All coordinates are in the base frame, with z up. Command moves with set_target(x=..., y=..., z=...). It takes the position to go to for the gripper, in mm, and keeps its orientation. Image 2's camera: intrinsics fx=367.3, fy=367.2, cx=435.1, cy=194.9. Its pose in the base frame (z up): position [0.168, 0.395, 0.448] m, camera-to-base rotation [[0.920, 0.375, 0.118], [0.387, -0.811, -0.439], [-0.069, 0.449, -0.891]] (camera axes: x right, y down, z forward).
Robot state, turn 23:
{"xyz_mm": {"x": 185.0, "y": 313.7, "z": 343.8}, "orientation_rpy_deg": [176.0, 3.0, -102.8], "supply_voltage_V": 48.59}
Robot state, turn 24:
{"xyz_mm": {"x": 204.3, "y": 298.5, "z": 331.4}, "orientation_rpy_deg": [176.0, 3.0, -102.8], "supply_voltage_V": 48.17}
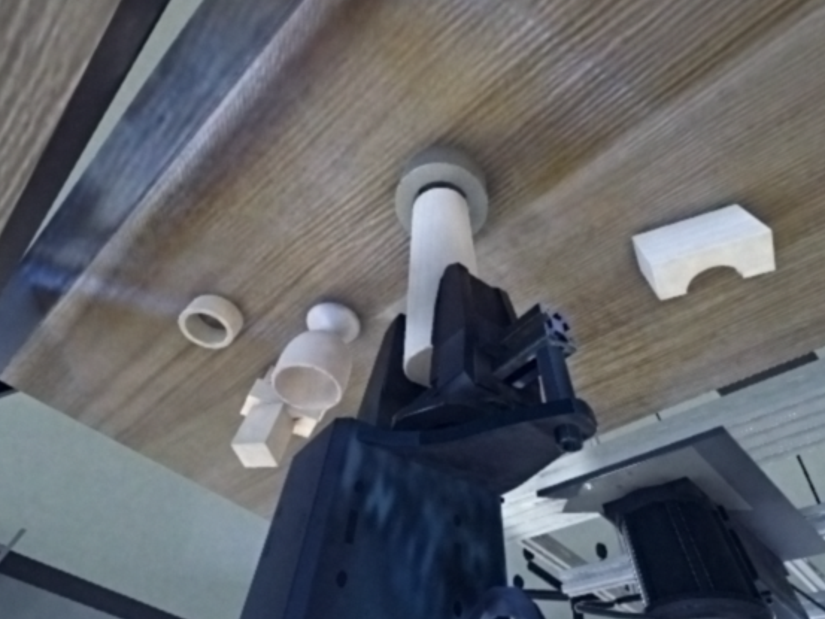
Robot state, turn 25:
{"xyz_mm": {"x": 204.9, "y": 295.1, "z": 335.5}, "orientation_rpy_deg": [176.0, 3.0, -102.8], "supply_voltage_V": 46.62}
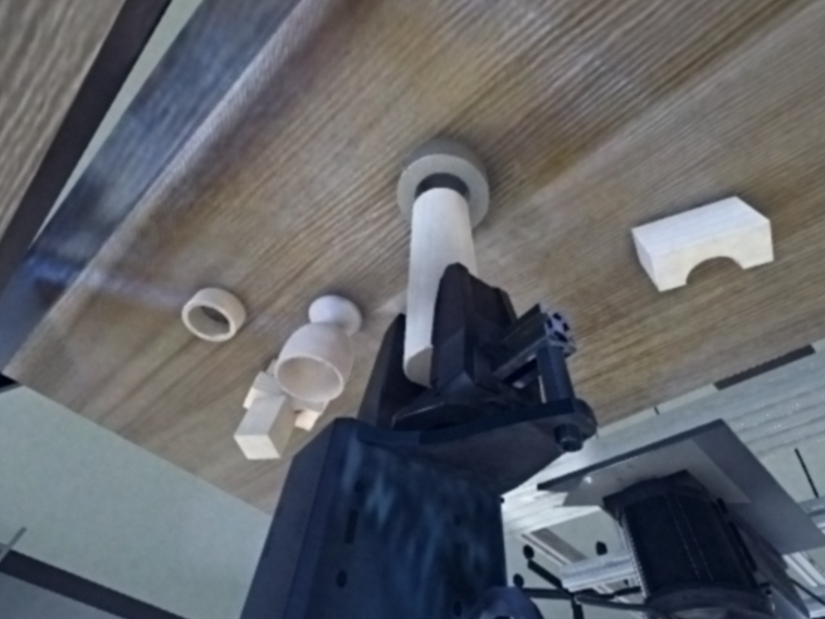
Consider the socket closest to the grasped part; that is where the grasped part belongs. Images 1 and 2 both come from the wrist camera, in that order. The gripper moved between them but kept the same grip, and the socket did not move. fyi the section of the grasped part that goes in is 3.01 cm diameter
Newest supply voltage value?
46.62 V

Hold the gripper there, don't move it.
set_target(x=204.9, y=295.1, z=335.5)

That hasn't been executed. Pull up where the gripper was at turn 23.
{"x": 185.0, "y": 313.7, "z": 343.8}

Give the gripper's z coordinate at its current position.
335.5
